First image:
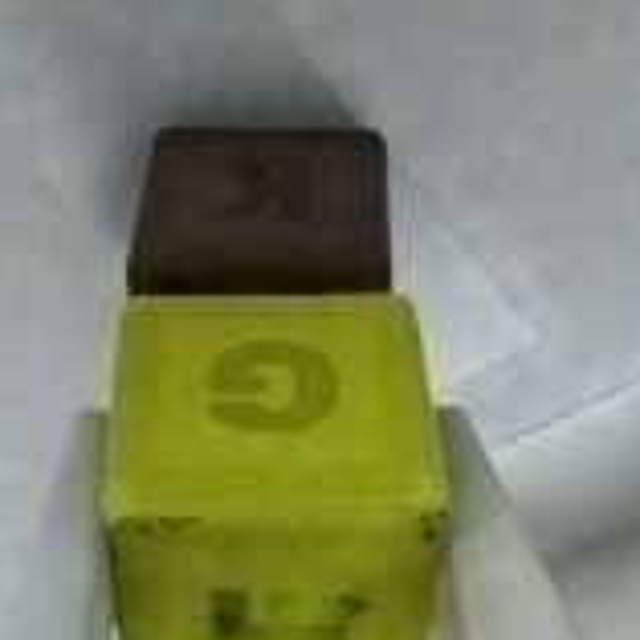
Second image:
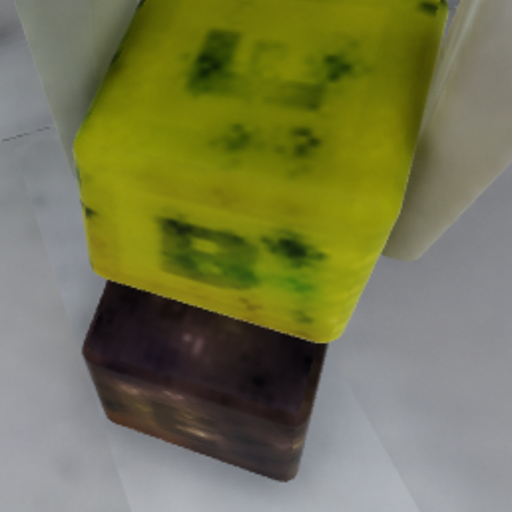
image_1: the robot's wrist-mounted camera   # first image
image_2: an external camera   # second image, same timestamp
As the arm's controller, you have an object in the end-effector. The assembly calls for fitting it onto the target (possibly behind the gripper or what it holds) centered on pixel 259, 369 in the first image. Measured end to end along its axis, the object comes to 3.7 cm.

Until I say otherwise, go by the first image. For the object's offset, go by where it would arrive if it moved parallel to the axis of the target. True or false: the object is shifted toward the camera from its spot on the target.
True
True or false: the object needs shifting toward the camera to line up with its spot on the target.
False
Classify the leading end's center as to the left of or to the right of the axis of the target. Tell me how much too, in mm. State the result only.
1.2 mm right
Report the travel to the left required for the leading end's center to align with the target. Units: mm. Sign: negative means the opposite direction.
+1.2
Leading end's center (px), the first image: [267, 392]
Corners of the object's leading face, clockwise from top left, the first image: [121, 288], [412, 284], [395, 480], [137, 484]
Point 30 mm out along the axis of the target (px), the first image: [247, 530]
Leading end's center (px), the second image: [234, 219]
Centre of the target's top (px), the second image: [211, 292]
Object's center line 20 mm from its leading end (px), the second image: [245, 144]
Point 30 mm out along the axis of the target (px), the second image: [206, 195]
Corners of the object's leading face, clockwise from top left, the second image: [157, 116], [384, 159], [333, 352], [88, 277]
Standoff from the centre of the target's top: 12.6 mm
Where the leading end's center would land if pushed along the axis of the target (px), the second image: [234, 258]
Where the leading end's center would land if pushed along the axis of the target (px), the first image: [271, 329]
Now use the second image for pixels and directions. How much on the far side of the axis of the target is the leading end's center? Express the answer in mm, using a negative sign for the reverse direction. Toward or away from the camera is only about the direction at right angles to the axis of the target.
+7.0
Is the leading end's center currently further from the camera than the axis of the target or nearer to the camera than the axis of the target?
Further
